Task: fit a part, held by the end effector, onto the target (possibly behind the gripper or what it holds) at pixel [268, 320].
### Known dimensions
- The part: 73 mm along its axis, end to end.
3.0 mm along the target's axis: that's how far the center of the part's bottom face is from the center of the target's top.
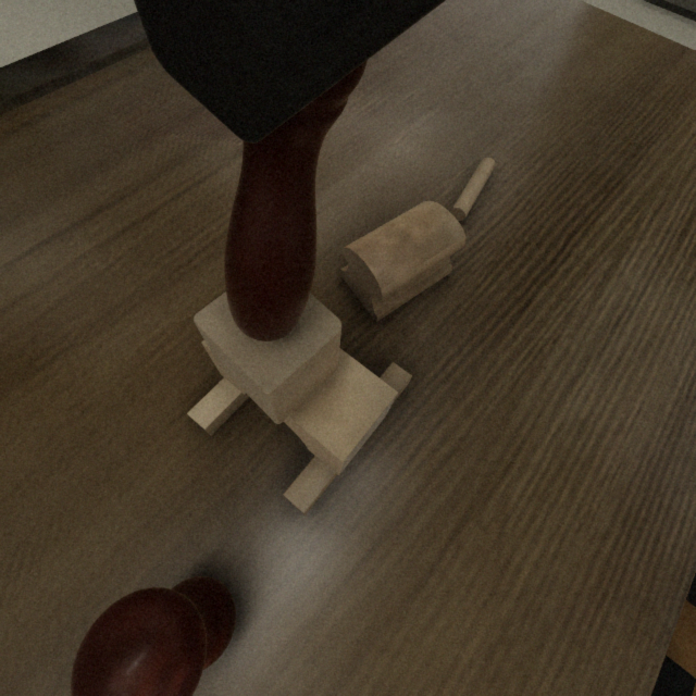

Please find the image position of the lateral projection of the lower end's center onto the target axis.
(267, 314)

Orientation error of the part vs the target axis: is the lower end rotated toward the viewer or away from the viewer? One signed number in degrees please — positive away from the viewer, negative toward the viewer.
3

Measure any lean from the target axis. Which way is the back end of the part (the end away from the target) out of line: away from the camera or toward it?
Toward it

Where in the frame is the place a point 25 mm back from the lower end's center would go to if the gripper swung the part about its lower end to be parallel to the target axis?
(251, 249)

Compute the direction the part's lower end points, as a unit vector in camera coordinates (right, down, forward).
[-0.23, 0.42, 0.88]

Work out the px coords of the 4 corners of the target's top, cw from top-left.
(188, 315), (270, 257), (346, 324), (266, 395)

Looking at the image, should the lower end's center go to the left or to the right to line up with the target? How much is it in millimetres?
right, 0.2 mm

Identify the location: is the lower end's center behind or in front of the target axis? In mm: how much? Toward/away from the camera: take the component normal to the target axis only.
behind, 0.3 mm

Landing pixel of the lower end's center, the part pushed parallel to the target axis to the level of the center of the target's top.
(267, 319)

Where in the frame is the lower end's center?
(266, 313)

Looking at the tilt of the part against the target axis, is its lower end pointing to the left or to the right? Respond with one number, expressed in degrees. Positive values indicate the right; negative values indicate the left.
-9

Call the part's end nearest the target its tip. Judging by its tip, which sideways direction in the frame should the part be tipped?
Right
